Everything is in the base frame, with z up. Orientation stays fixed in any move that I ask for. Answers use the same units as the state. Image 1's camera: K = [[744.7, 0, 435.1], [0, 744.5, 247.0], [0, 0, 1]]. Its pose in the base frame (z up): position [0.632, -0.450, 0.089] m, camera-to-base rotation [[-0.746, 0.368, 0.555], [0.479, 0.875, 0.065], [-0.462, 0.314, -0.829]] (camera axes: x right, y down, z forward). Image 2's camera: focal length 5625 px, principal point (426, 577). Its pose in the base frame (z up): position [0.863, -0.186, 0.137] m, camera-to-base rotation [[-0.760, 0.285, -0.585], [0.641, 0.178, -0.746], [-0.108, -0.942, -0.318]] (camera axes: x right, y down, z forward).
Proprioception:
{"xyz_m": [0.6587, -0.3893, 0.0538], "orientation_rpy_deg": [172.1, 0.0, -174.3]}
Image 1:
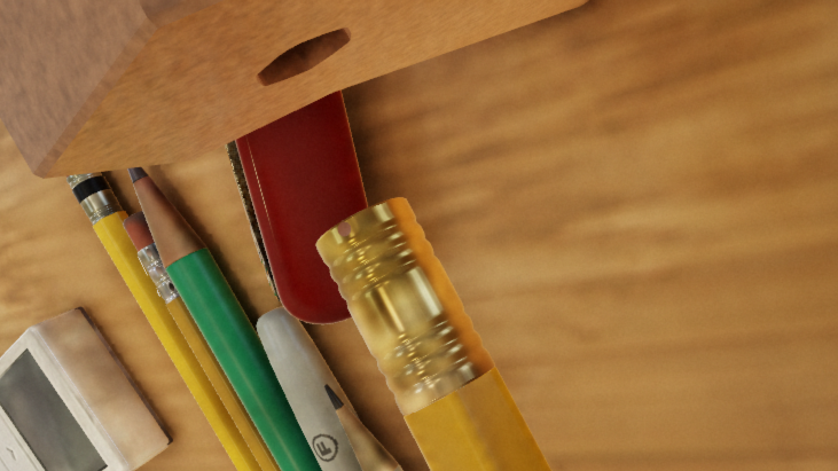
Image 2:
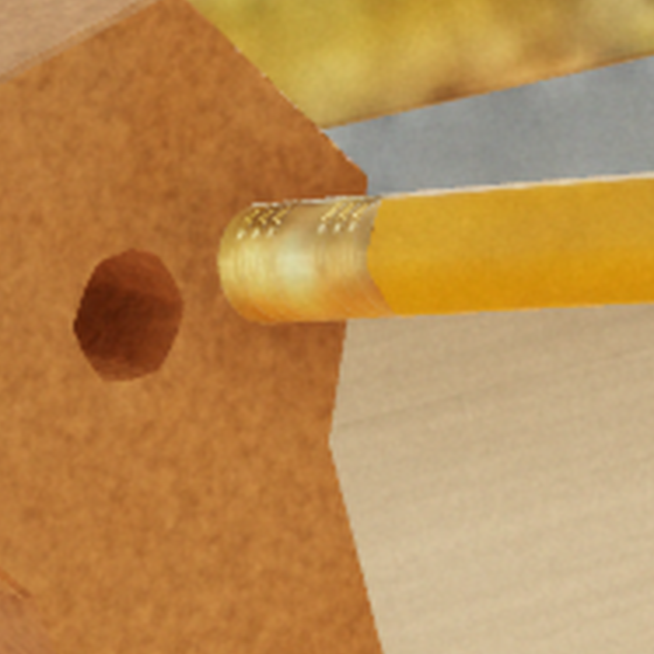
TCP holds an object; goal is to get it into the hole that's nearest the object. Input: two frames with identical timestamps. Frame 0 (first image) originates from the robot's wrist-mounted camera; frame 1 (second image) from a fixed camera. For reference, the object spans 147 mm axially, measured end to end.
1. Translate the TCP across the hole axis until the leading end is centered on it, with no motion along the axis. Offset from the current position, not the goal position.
[0.0010, 0.0000, -0.0052]
